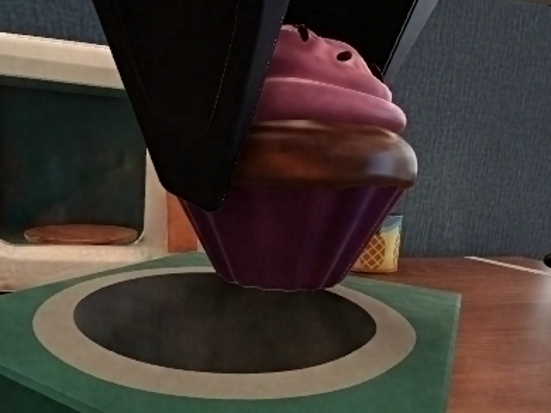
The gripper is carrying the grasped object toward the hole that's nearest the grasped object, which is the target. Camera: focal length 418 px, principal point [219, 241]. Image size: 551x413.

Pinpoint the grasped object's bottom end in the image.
[278, 279]
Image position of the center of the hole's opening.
[225, 306]
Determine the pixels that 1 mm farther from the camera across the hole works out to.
1.6
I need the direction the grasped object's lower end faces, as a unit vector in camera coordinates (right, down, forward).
[-0.03, 0.99, 0.11]
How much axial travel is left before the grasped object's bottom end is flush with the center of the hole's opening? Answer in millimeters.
3.7 mm
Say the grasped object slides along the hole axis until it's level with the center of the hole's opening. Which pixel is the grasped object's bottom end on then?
[277, 295]
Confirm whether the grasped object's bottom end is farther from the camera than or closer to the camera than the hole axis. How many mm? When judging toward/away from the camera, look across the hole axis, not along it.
10.5 mm farther
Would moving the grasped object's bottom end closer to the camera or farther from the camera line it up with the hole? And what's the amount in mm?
10.5 mm closer
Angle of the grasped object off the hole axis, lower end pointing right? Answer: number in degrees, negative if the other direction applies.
1.2
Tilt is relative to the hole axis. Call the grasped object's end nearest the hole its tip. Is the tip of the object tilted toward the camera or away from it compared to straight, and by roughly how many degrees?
Toward the camera, 2.7°
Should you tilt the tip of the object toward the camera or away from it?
away
